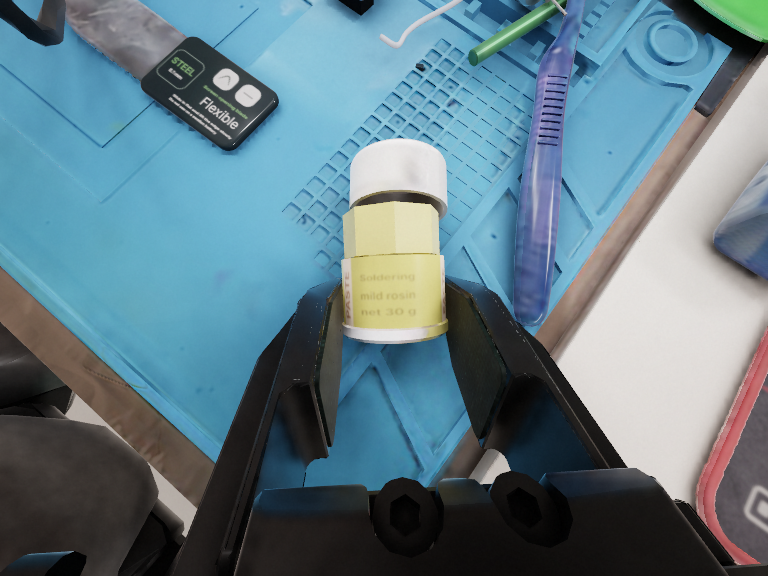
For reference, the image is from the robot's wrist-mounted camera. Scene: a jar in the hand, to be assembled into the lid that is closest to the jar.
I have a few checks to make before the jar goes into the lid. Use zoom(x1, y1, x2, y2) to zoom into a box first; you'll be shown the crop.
zoom(210, 90, 540, 420)
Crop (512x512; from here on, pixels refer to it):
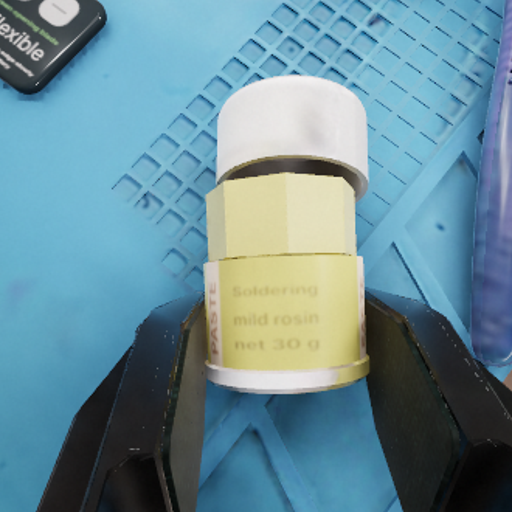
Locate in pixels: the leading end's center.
(280, 192)
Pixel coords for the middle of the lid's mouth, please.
(291, 191)
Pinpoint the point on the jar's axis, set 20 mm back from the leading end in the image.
(283, 289)
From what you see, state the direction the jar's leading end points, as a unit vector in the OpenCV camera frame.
[-0.04, -1.00, -0.04]
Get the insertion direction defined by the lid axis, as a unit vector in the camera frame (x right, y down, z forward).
[0.01, -0.99, 0.15]
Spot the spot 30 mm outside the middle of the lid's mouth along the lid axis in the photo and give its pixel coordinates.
(291, 321)
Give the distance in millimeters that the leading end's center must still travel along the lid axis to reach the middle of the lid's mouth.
4 mm
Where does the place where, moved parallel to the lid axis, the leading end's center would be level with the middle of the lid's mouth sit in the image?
(280, 172)
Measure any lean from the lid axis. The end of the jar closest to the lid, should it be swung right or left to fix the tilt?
It should be swung right.
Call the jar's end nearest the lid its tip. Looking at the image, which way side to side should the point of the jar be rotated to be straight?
Right
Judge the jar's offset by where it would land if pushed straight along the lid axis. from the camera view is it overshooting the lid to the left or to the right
to the left
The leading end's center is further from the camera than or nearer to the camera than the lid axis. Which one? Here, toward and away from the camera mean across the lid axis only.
Nearer
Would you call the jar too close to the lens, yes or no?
Yes
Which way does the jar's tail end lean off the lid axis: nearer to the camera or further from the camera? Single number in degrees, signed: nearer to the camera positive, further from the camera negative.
-11
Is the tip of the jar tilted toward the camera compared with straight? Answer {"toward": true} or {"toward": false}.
{"toward": true}
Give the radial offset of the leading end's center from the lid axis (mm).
10
